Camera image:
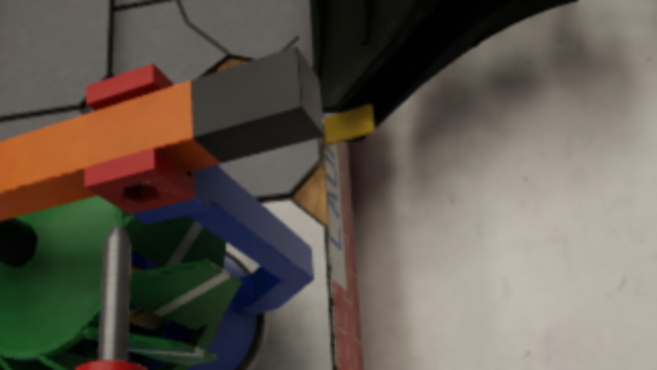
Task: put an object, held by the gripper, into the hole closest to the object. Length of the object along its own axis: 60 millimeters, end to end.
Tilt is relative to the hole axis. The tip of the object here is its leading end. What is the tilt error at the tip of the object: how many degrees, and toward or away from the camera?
6° away from the camera

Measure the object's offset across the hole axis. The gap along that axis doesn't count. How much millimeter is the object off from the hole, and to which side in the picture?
4.9 mm to the left

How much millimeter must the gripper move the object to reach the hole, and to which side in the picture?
4.9 mm to the right

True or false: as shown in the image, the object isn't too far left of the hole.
False

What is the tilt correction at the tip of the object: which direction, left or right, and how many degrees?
Left, 2°

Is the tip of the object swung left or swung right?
It's swung right.

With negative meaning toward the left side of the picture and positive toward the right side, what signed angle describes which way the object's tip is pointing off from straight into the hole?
+2°
